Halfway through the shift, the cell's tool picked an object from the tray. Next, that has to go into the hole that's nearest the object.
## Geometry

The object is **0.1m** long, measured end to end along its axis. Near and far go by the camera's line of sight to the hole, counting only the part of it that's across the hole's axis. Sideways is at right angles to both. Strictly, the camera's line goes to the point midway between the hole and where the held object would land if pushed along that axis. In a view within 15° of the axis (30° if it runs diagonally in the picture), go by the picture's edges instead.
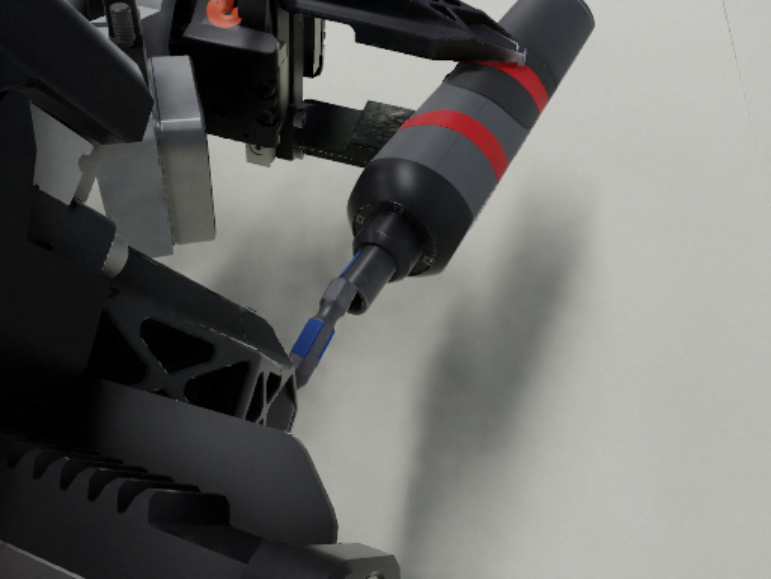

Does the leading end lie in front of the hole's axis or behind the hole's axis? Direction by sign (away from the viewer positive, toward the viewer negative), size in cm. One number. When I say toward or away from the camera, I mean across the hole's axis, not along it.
-0.40
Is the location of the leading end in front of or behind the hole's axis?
In front
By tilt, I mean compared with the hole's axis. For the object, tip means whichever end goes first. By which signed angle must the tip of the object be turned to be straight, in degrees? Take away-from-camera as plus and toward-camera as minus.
+8°
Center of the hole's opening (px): (349, 299)
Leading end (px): (345, 285)
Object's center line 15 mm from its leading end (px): (316, 336)
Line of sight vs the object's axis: 59°
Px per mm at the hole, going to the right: 4.2
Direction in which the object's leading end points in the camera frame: [0.39, -0.75, 0.53]
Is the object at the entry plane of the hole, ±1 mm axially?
Yes
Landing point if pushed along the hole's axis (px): (346, 283)
